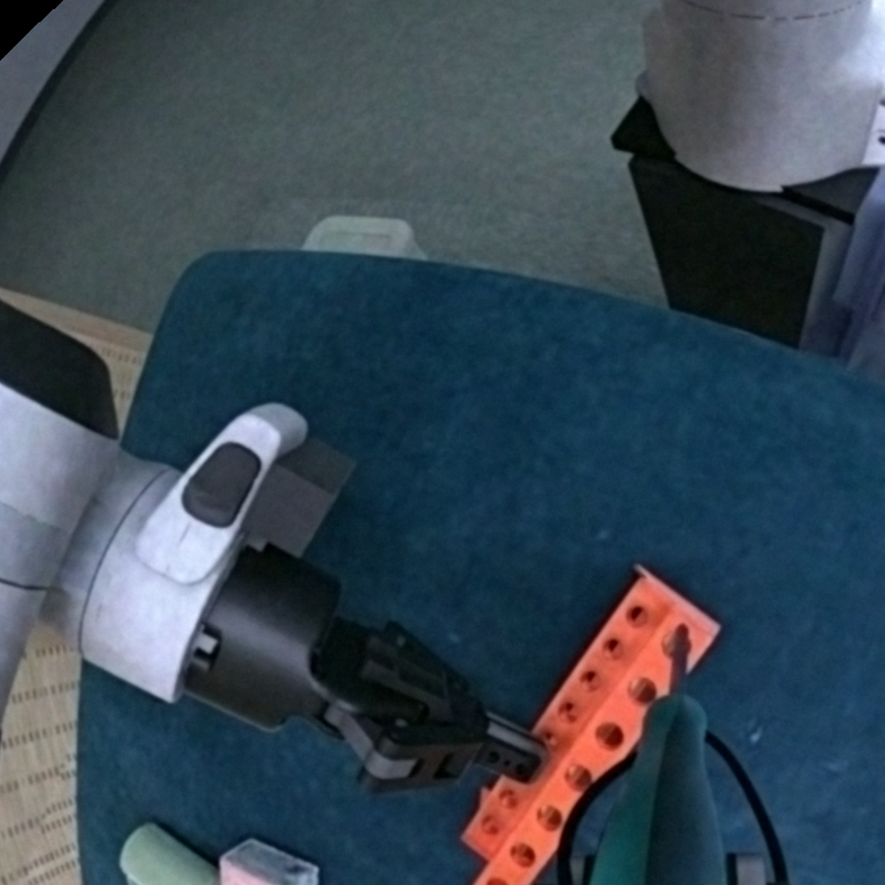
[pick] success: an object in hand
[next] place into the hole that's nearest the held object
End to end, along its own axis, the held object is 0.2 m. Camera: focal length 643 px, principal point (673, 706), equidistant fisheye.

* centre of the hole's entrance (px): (676, 646)
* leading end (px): (682, 624)
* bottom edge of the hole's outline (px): (676, 660)
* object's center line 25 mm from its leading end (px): (681, 644)
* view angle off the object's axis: 17°
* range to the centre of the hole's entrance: 27.6 cm
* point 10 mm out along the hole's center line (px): (673, 648)
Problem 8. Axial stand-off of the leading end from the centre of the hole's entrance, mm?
Hard to tell when looking along the axis: roughly 0 to 12 mm. A look from the side would help.
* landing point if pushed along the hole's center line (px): (683, 624)
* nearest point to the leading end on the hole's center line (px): (675, 646)
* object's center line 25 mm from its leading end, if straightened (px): (676, 628)
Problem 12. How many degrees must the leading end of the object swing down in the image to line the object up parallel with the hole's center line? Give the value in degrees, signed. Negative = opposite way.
14
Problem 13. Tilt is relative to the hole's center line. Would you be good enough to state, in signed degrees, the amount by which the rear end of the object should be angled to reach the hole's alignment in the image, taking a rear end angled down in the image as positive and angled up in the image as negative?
-14°
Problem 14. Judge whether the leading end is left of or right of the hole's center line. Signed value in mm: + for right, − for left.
3.0
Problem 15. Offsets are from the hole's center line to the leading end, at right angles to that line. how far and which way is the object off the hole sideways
3.0 mm right
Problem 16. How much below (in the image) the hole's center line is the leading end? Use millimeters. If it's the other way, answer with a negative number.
-9.3
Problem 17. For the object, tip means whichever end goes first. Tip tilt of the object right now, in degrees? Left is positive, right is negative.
+4°
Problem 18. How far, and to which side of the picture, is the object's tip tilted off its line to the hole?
4° to the left
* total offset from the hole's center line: 9.7 mm
